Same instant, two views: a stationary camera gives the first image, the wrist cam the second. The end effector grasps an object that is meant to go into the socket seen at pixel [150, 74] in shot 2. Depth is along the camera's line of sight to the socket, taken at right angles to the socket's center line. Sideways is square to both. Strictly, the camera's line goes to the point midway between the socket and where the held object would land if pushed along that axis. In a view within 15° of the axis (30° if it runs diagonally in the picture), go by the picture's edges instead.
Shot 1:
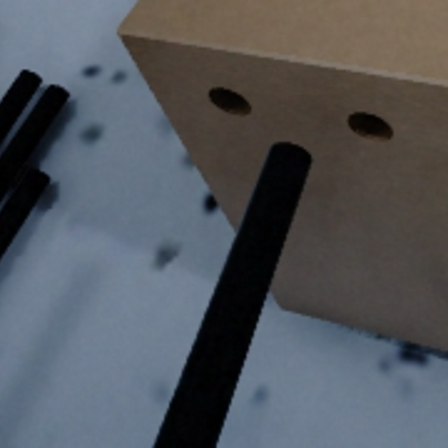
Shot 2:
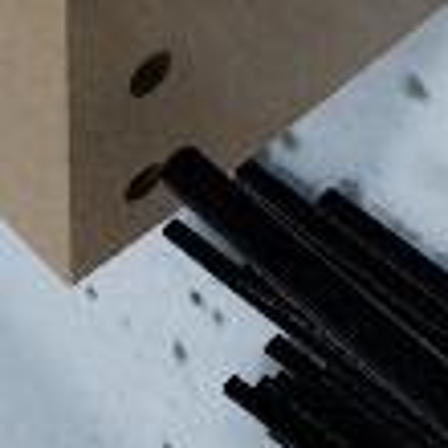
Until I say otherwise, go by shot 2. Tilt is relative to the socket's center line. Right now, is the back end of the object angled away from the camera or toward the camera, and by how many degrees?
Toward the camera, 8.5 degrees
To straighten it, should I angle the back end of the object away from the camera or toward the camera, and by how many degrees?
Away from the camera, 8.5 degrees
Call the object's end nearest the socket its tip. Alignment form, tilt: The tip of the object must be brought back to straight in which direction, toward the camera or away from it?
The tip must be brought back 8.5° toward the camera.
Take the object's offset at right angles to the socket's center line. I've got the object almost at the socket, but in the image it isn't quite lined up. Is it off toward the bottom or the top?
bottom
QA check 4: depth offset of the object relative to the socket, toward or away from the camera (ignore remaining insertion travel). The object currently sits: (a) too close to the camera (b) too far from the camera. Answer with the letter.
b
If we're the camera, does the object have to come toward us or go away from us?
toward us
